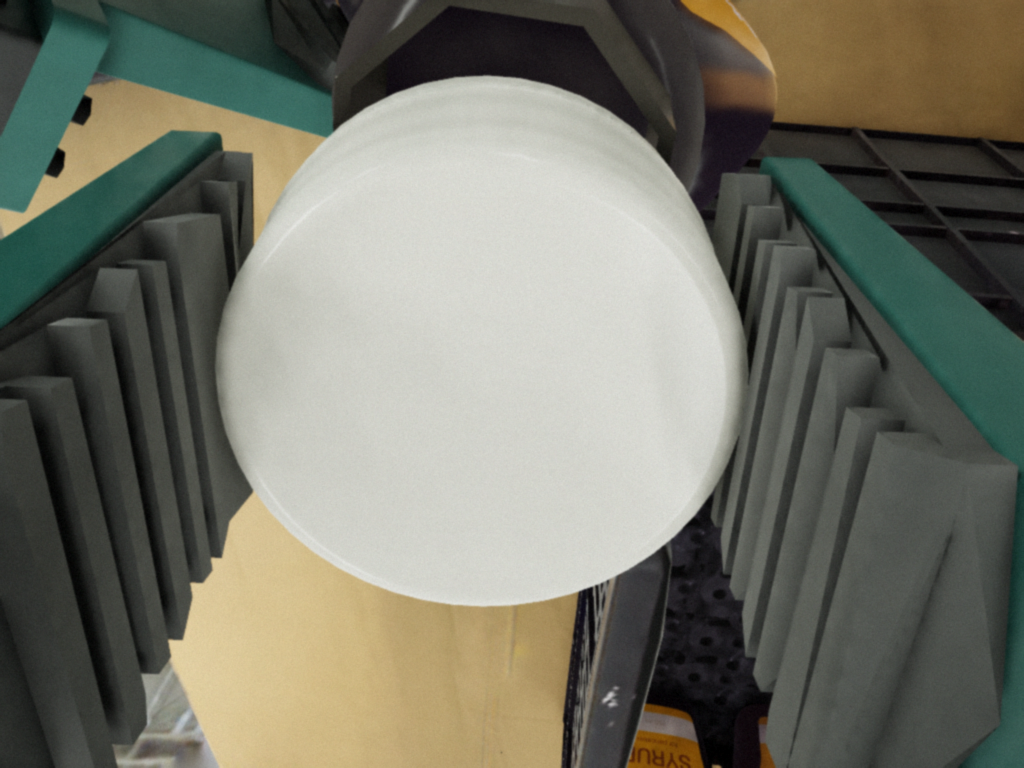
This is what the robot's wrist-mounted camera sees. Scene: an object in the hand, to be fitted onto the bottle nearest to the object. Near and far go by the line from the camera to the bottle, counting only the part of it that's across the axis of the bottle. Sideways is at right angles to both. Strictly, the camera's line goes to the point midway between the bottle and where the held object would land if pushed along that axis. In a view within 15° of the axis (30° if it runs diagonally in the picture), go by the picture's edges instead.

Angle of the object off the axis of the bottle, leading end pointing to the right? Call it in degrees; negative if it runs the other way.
-6

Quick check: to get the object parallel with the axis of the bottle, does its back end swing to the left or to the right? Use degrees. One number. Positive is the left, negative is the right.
6

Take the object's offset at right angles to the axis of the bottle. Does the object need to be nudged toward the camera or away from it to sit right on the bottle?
Toward it
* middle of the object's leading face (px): (487, 298)
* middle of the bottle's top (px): (497, 175)
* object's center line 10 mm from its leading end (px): (485, 352)
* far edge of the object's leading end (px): (422, 467)
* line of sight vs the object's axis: 24 degrees
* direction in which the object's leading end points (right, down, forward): [0.00, -0.49, 0.87]
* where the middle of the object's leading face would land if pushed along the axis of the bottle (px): (499, 264)
